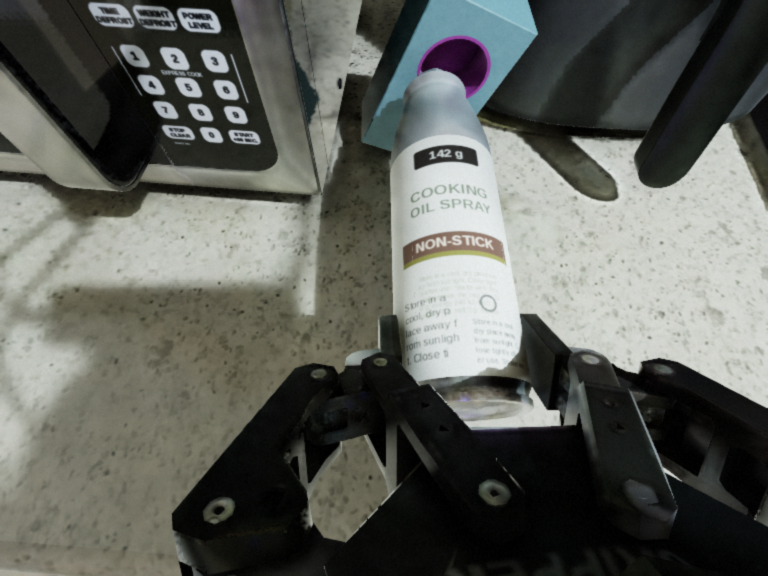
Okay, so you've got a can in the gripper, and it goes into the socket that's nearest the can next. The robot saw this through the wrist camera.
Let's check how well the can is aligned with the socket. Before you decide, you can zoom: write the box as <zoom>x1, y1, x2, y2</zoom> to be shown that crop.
<zoom>240, 0, 610, 370</zoom>
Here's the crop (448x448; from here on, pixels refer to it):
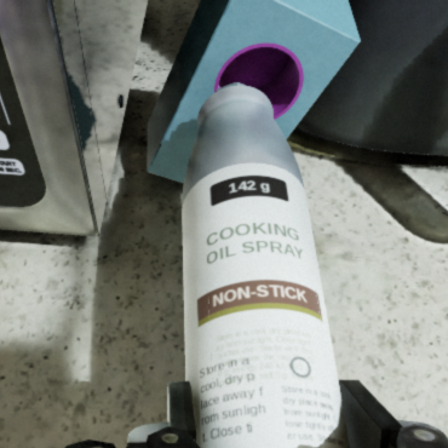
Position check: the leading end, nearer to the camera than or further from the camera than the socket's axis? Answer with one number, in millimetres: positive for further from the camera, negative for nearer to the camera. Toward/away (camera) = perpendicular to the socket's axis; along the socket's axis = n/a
-6
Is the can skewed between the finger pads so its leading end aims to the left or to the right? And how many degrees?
Right, 0.3°
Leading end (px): (233, 105)
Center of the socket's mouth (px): (258, 87)
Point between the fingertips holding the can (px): (259, 403)
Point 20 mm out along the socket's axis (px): (262, 114)
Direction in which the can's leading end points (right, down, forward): [-0.01, -0.90, 0.44]
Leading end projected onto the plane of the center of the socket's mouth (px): (231, 83)
